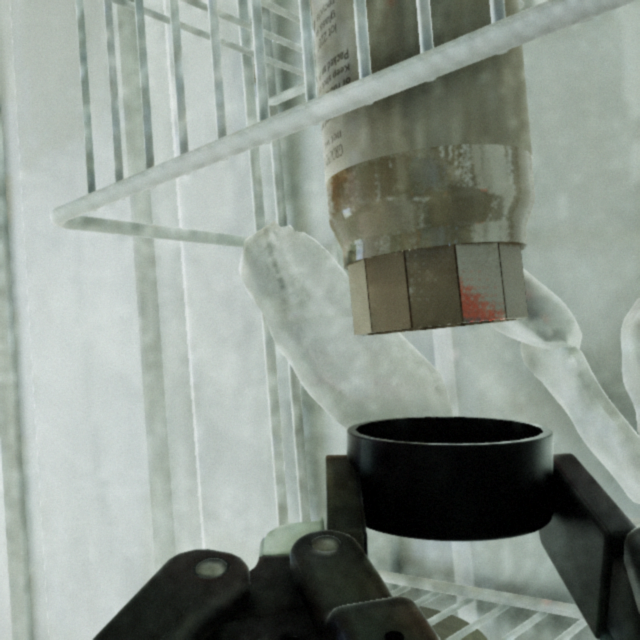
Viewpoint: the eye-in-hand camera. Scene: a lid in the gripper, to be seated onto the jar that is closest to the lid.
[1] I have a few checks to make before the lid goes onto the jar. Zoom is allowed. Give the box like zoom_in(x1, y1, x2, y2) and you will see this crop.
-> zoom_in(240, 220, 590, 570)
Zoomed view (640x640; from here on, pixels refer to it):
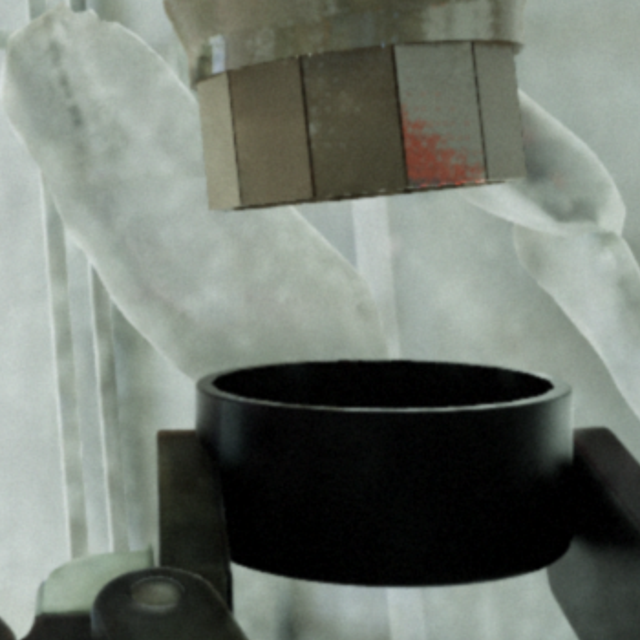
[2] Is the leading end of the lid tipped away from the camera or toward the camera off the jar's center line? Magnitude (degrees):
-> toward, 1.1 degrees
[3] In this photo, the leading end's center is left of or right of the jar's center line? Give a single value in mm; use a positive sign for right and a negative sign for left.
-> -0.7
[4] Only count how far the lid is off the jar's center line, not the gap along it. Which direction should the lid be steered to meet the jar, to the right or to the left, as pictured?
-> It should be steered to the right.
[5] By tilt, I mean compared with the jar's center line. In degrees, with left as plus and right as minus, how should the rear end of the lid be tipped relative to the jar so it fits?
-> -4.6°
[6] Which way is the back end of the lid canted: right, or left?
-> It's canted left.
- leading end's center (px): (379, 381)
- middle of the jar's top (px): (366, 196)
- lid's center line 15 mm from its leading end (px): (381, 505)
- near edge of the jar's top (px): (366, 194)
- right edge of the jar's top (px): (529, 181)
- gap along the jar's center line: 22.5 mm
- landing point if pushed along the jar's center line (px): (360, 197)
